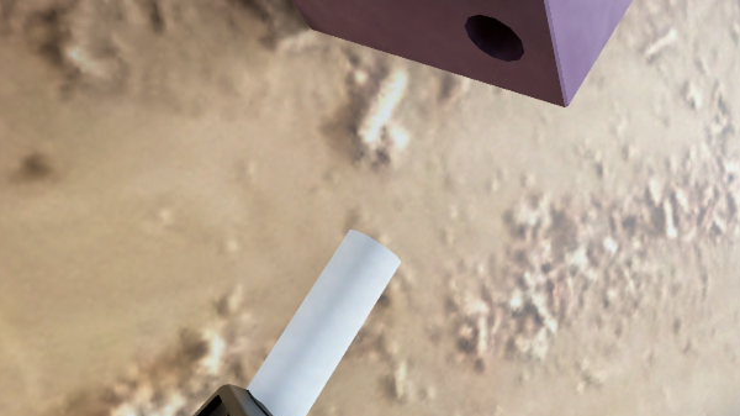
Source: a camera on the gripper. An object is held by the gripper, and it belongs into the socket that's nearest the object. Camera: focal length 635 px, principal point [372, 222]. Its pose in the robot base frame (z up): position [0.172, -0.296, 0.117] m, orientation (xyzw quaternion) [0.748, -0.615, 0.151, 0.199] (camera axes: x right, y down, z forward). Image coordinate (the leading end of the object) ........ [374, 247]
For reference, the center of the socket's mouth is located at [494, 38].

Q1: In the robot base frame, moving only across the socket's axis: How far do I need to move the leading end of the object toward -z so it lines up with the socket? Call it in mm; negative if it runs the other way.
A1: 1.3
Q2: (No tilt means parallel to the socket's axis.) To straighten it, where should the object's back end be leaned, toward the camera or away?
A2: It should be leaned away from the camera.
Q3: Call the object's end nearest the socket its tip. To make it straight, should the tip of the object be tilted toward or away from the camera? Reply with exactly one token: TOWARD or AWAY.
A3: TOWARD
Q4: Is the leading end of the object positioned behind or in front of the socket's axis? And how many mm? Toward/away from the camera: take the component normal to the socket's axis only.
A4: in front, 0.5 mm
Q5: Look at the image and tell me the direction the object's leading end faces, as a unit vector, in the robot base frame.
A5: [0.91, -0.42, -0.04]
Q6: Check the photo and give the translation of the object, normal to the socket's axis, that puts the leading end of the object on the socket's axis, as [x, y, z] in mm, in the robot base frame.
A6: [0.5, 1.2, -1.3]
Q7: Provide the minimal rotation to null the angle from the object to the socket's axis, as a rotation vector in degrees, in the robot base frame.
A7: [-1, -2, 1]
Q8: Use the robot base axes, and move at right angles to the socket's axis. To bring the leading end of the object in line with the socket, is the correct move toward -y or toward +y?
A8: +y
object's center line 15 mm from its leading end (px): [311, 347]
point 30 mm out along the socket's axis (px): [378, 215]
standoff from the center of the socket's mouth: 33.9 mm
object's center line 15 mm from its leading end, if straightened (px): [310, 347]
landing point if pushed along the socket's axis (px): [505, 44]
